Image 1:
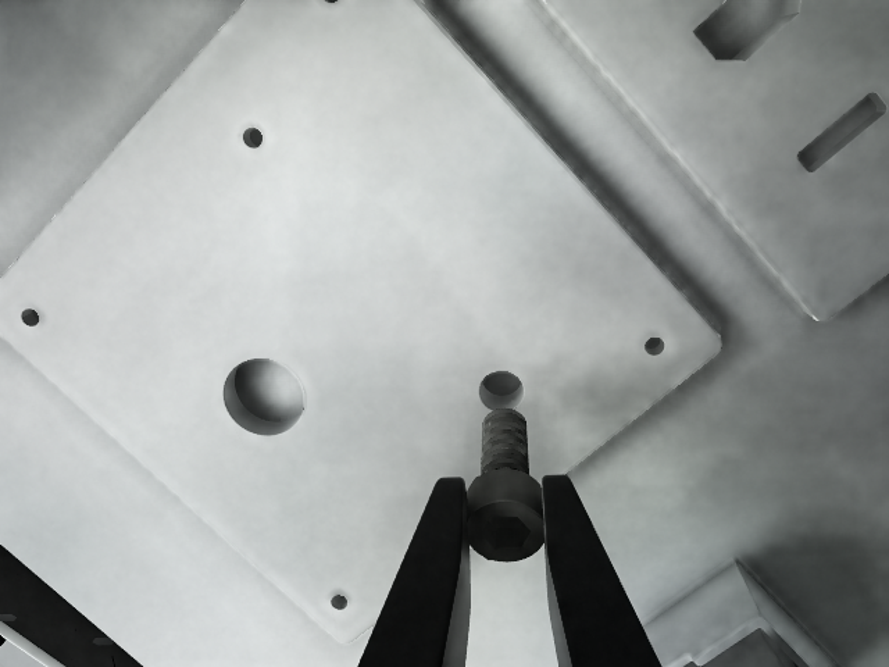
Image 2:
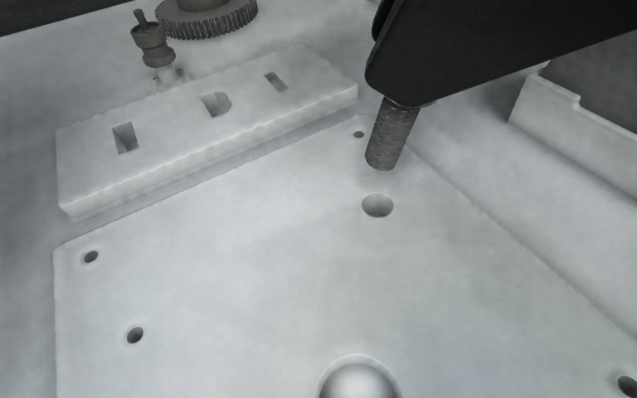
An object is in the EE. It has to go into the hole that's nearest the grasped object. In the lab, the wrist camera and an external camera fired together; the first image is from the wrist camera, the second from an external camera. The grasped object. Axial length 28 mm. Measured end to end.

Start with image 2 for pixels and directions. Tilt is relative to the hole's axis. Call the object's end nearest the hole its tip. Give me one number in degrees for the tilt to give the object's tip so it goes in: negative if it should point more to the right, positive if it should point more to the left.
-12°
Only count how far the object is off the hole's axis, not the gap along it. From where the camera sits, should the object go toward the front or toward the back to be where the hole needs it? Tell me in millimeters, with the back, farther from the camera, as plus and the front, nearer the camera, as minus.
-0.7 mm
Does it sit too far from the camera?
Yes.
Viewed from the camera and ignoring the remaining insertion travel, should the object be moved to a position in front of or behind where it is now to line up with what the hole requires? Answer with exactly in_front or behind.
in_front
